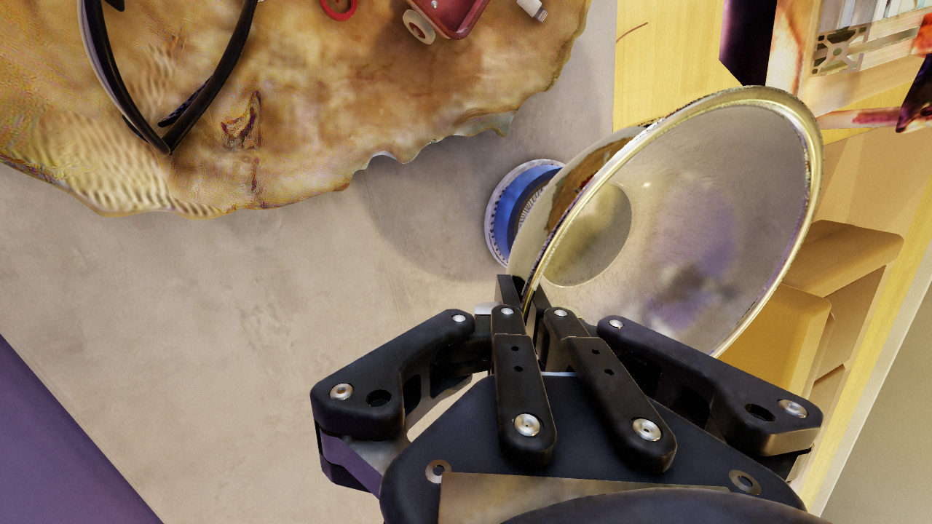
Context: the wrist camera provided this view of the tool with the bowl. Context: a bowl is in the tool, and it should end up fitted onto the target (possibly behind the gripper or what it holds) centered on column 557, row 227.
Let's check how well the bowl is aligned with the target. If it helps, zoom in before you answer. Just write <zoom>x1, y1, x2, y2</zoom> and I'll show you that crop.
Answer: <zoom>390, 90, 730, 430</zoom>
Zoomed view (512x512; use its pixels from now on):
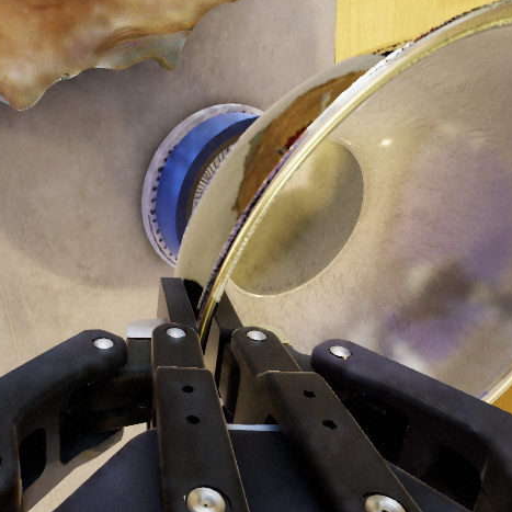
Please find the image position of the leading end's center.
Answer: (293, 221)
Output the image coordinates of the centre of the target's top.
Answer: (252, 206)
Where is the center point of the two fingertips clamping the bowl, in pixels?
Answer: (187, 306)
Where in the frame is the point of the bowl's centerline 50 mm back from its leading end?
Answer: (375, 272)
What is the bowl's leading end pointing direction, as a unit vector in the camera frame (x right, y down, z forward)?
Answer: [-0.36, -0.46, 0.81]
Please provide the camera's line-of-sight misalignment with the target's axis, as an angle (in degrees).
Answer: 40 degrees
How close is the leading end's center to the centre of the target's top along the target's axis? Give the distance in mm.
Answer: 37.4 mm
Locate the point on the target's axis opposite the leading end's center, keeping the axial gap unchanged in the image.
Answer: (299, 225)
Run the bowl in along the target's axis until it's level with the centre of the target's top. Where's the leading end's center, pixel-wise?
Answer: (246, 202)
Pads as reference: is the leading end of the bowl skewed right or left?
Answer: Left
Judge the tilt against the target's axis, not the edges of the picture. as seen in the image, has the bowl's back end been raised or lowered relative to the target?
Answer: it's been lowered.
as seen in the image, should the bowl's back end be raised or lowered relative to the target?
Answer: it should be raised.
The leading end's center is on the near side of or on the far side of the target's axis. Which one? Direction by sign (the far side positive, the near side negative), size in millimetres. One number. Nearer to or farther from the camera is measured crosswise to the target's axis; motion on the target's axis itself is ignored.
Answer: -4.6
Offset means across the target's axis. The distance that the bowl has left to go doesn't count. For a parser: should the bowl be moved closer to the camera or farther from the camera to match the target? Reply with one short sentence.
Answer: It should be moved farther from the camera.
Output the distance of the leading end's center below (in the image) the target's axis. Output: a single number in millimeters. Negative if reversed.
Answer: -0.6
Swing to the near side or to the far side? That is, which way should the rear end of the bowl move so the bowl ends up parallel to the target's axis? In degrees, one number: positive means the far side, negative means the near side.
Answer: -3
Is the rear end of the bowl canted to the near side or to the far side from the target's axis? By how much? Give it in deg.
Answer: Far side, 3 degrees
